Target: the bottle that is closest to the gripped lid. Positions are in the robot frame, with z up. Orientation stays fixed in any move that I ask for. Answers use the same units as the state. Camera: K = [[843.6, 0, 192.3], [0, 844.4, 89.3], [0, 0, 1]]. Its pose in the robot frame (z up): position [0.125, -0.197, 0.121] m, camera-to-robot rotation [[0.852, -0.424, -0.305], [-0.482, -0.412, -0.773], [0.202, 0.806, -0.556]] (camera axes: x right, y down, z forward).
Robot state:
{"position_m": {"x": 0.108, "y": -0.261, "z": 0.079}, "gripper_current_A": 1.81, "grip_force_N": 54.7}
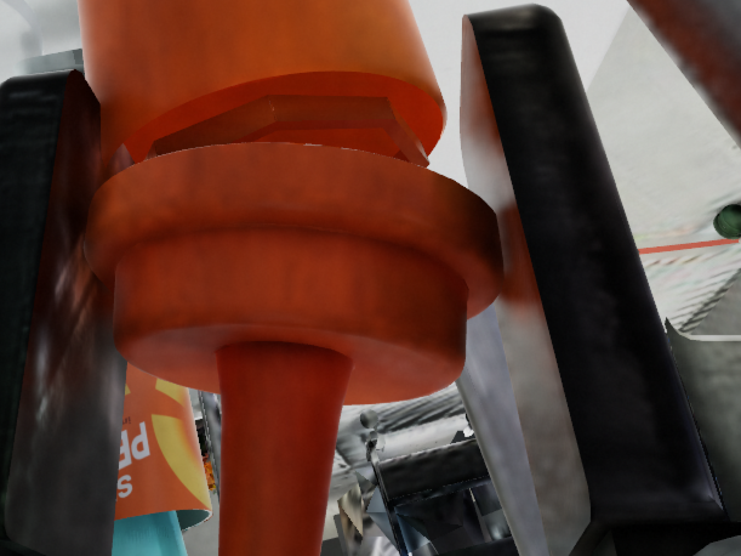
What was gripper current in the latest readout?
1.81 A
